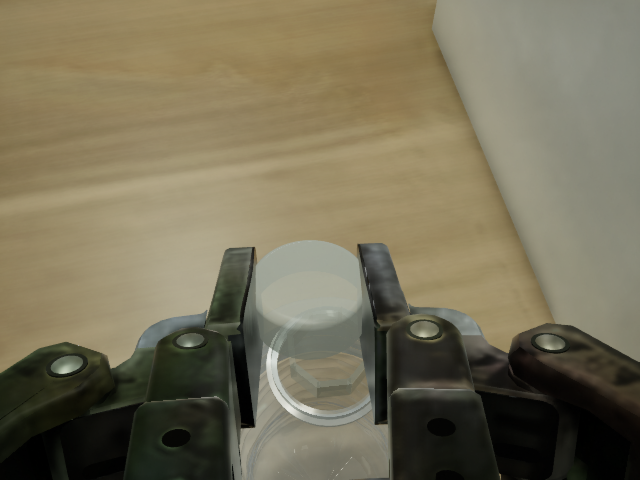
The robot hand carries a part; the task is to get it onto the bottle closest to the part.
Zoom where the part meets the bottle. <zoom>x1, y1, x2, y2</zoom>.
<zoom>180, 180, 410, 410</zoom>
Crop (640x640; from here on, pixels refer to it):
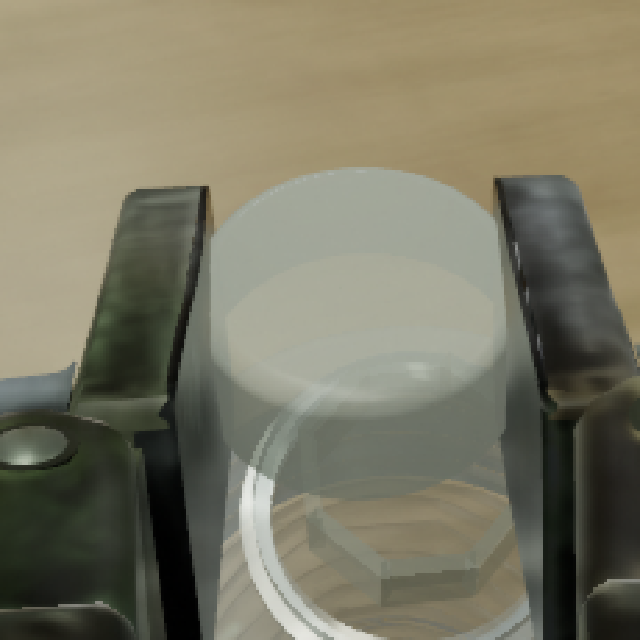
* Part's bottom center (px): (362, 369)
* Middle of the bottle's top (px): (416, 461)
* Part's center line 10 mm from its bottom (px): (357, 285)
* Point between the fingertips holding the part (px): (357, 282)
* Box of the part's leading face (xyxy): [203, 254, 521, 499]
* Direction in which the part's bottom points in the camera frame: [0.03, 0.72, 0.70]
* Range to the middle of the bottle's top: 16.0 cm
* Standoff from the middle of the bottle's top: 7.4 mm
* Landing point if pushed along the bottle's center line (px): (363, 405)
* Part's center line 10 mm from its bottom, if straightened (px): (361, 316)
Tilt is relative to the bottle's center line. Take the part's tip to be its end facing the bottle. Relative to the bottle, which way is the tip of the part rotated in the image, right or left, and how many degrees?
Right, 2 degrees
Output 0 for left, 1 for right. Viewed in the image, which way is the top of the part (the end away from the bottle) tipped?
0
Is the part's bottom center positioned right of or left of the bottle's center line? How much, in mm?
Left, 4.5 mm
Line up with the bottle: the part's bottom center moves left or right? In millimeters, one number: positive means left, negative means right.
-4.5
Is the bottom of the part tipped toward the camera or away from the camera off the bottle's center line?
Toward
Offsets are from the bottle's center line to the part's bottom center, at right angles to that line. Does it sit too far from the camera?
Yes.
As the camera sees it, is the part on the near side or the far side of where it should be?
the far side
